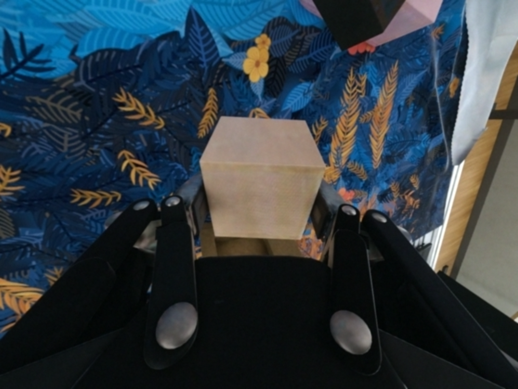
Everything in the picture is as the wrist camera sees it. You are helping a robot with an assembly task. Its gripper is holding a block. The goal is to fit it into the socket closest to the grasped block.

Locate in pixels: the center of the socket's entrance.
(246, 256)

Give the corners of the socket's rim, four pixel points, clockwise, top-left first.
(214, 238), (263, 228), (282, 275), (224, 292)

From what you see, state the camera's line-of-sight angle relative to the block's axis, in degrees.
43

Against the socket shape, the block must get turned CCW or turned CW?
CCW

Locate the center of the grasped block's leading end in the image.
(258, 207)

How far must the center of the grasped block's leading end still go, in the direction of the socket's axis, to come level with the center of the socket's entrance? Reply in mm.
81.8 mm

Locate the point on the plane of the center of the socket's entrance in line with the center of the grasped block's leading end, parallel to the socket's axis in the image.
(247, 255)

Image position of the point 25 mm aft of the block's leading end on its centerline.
(260, 183)

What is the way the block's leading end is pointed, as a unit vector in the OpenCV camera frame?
[-0.04, 0.74, 0.68]

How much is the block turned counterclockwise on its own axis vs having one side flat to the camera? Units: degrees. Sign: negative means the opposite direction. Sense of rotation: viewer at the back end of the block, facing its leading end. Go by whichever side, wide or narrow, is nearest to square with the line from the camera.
1

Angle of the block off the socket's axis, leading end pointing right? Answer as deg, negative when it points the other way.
7
